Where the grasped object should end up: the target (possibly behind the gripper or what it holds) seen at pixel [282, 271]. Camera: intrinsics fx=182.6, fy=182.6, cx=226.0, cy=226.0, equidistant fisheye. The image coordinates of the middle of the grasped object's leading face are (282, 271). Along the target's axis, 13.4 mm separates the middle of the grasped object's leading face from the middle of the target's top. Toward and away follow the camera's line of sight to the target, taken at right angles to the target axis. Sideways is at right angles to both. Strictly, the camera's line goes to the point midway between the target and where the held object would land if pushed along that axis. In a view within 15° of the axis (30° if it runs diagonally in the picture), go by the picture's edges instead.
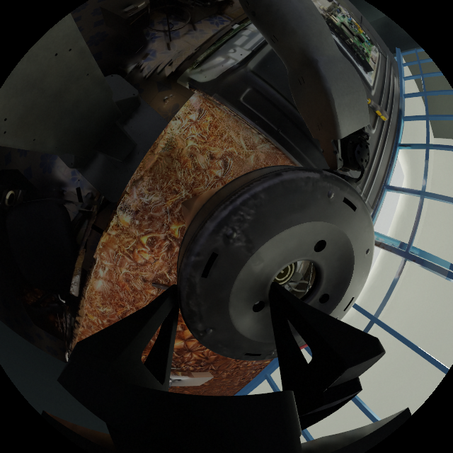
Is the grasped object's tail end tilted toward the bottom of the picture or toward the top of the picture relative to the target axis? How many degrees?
down, 7 deg
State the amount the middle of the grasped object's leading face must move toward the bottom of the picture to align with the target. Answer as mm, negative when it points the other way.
0.2
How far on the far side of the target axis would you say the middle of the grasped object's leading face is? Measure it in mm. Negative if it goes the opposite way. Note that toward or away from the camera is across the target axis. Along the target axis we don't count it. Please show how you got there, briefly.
Leading end at (282, 271), target at (282, 271)
Gap along the axis ≈ 13.4 mm
Pushed straight on, it lands at (273, 264)
Its miss has a component of 12.0 px to the near side
Scale that way ≈ 0.84 px/mm
Offset = 12.0 / 0.84 = 14.3 mm
So: -14.3
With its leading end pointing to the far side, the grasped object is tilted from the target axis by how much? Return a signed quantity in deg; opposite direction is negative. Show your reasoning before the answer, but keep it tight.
If it were straight, the grasped object would be seen about 45° from end-on
It's seen about 41° from end-on
Its tail end leans 45 - 41 = 4° to the near side, so its leading end points to the far side
So: 4
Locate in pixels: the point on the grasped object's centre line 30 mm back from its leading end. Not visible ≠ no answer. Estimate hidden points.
(301, 293)
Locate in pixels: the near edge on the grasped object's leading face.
(201, 205)
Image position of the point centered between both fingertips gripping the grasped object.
(224, 291)
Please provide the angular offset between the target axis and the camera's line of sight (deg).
45 deg
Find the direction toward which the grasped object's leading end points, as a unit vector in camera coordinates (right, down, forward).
[-0.17, -0.28, 0.95]
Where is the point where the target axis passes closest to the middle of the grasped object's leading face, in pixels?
(291, 278)
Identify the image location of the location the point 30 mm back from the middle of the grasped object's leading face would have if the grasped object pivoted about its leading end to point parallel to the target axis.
(307, 290)
